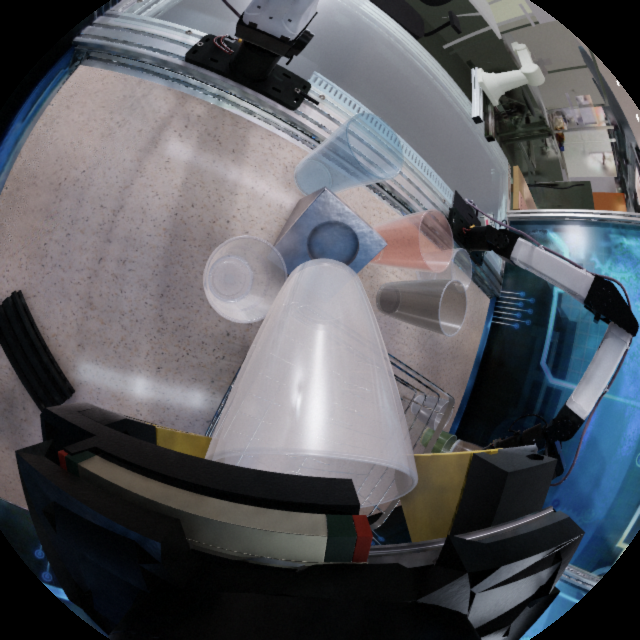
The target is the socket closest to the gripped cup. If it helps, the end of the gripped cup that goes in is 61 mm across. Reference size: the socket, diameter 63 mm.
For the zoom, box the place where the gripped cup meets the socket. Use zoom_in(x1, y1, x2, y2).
zoom_in(130, 120, 500, 490)
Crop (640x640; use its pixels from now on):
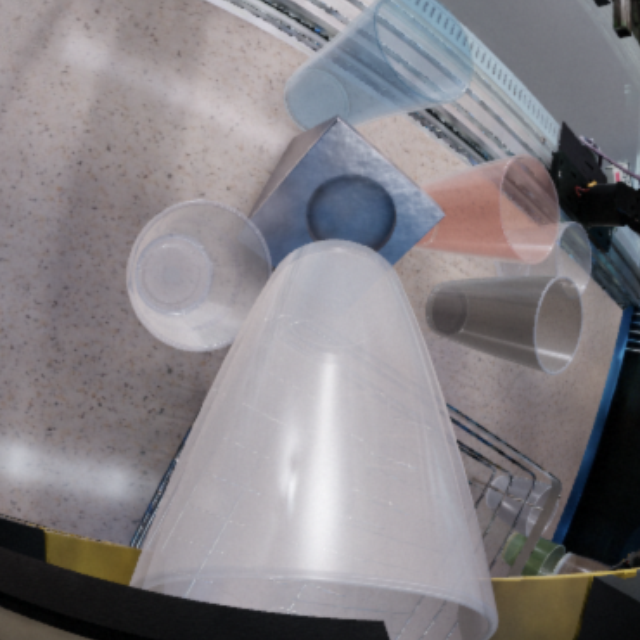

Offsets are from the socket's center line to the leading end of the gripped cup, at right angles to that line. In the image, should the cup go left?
No

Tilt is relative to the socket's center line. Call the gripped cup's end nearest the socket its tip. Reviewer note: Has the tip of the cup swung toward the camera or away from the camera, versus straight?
The tip has swung 4° toward the camera.

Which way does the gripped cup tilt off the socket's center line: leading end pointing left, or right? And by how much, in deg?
1 degree right

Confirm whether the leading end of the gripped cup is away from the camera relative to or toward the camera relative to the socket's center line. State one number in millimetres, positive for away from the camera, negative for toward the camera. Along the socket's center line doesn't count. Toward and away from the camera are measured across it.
-6

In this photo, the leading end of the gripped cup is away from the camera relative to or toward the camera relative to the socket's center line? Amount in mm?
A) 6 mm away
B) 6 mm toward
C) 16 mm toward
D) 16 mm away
B

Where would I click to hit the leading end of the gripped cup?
(335, 299)

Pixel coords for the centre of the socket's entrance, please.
(350, 218)

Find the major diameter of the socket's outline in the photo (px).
91

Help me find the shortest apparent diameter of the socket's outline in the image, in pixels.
85

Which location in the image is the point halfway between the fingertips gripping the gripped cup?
(313, 589)

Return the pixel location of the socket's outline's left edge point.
(304, 217)

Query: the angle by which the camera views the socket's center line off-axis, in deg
19

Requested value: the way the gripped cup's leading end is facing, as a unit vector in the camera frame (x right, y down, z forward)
[0.05, -0.62, 0.78]

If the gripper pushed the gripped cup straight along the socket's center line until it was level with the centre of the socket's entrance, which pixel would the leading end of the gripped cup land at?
(339, 209)
